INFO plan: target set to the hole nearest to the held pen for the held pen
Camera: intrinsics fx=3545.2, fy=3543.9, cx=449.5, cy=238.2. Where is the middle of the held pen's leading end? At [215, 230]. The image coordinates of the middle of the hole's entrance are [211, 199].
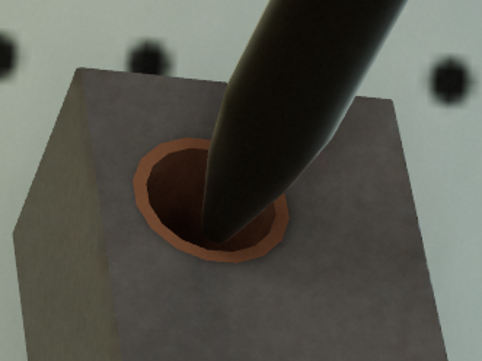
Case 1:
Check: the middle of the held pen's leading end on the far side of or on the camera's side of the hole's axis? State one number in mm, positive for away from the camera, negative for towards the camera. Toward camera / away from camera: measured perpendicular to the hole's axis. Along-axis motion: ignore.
-4.8

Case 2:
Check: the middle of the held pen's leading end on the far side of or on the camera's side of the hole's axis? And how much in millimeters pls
4.8 mm to the camera's side

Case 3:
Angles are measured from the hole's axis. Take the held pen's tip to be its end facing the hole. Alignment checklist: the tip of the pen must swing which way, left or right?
right

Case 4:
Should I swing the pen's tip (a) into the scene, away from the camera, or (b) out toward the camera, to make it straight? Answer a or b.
a

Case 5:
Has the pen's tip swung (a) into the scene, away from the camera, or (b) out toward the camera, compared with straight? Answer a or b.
b
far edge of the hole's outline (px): [231, 155]
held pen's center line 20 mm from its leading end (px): [288, 92]
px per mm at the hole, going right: 10.2
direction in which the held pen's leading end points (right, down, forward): [-0.38, 0.65, 0.66]
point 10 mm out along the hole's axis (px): [240, 133]
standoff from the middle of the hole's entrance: 1.2 mm
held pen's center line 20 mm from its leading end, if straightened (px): [276, 95]
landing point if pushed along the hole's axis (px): [212, 238]
